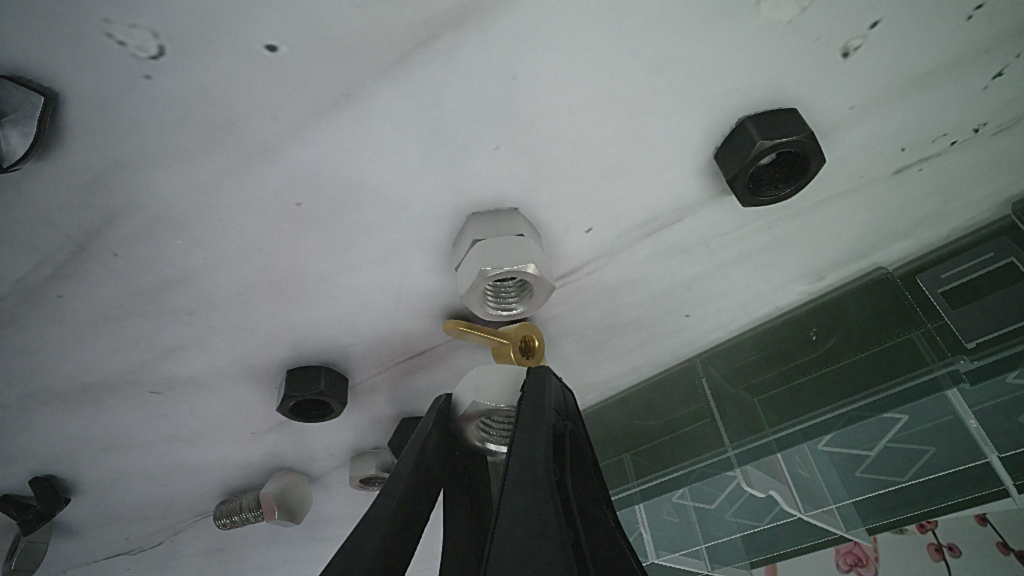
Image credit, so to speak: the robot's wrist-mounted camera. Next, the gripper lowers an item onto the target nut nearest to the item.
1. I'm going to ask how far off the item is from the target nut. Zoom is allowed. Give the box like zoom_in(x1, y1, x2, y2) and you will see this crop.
zoom_in(310, 210, 620, 520)
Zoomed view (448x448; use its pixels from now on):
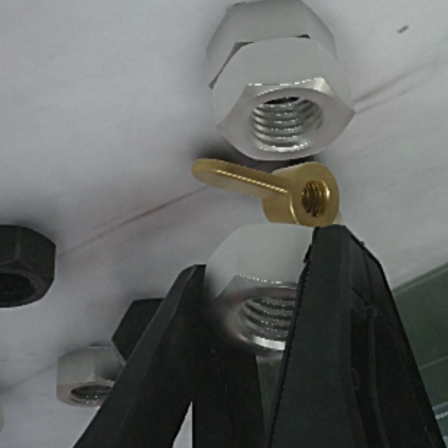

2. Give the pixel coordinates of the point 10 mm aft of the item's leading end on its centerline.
x=279, y=313

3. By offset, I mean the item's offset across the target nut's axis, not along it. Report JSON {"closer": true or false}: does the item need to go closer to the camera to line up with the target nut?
{"closer": true}

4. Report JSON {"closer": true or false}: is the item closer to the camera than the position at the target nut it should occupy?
{"closer": false}

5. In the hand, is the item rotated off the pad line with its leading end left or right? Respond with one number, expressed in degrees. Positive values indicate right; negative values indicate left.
0

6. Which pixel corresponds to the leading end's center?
x=283, y=263

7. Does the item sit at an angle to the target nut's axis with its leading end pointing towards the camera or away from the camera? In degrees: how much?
7 deg away

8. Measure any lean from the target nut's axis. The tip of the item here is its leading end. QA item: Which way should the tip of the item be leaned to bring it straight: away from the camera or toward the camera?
The tip should be leaned 7° toward the camera.

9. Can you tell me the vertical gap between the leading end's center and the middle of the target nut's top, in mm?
27

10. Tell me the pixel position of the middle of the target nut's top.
x=287, y=125

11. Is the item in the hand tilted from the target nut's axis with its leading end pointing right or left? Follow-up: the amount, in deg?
10 deg right

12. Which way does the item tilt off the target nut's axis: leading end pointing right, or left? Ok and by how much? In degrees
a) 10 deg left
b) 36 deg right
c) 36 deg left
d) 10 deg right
d

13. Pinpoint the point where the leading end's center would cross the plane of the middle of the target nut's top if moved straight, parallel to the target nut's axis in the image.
x=266, y=139

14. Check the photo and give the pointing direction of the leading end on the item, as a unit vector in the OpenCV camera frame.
[0.06, -0.71, 0.70]

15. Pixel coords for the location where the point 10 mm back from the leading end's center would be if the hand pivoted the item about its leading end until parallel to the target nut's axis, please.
x=291, y=316

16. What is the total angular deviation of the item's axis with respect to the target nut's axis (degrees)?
13
